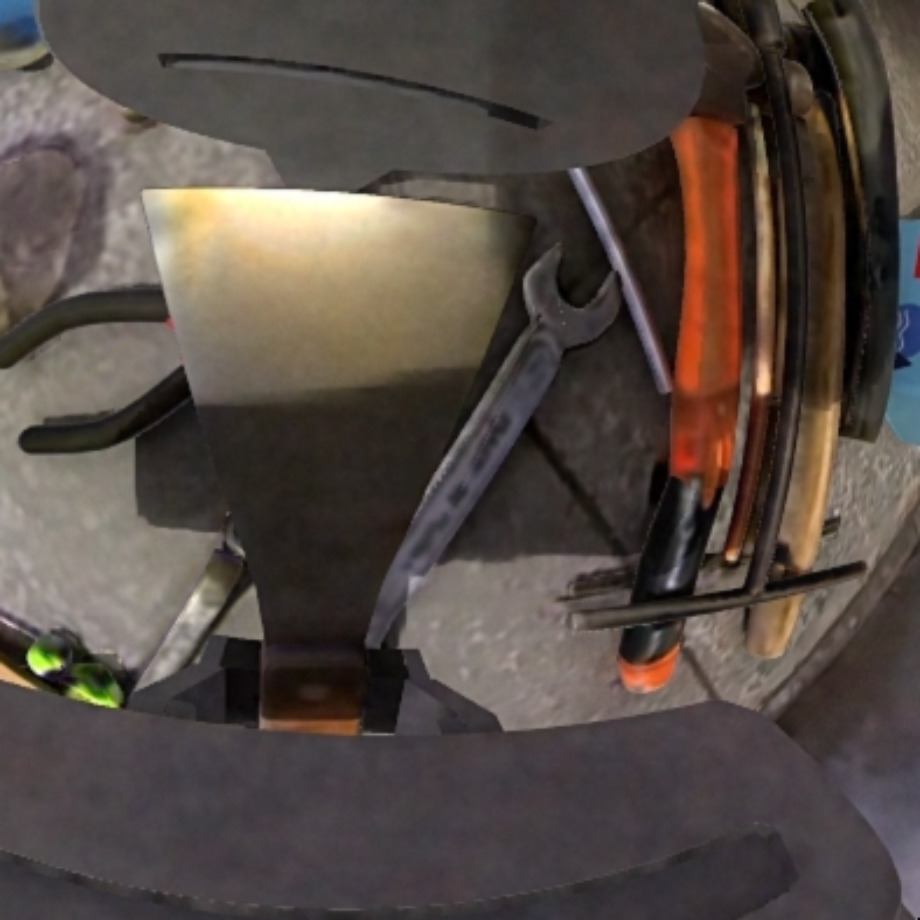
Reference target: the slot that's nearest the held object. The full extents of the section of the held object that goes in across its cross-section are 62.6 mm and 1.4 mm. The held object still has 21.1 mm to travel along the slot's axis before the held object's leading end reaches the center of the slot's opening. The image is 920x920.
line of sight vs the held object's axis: 89°
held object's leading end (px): (347, 190)
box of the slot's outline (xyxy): [156, 53, 554, 131]
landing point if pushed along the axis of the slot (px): (364, 69)
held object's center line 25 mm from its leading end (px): (336, 347)
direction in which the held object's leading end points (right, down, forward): [0.07, -0.90, -0.43]
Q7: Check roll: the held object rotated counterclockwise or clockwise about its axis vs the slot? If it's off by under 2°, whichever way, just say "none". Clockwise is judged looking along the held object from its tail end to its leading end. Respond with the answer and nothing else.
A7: none
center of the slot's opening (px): (362, 79)
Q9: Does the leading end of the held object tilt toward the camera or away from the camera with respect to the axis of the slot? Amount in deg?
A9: 13° toward
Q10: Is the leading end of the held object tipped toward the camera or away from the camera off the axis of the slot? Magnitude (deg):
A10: 13° toward
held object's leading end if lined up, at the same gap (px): (346, 196)
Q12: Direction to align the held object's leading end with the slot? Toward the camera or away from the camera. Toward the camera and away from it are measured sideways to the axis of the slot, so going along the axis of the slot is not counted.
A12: away
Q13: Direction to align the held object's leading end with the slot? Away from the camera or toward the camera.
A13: away
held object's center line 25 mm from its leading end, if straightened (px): (326, 352)
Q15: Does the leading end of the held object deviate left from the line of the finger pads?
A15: yes
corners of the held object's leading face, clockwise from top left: (141, 187), (143, 187), (533, 214), (537, 215)
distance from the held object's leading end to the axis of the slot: 3.7 mm
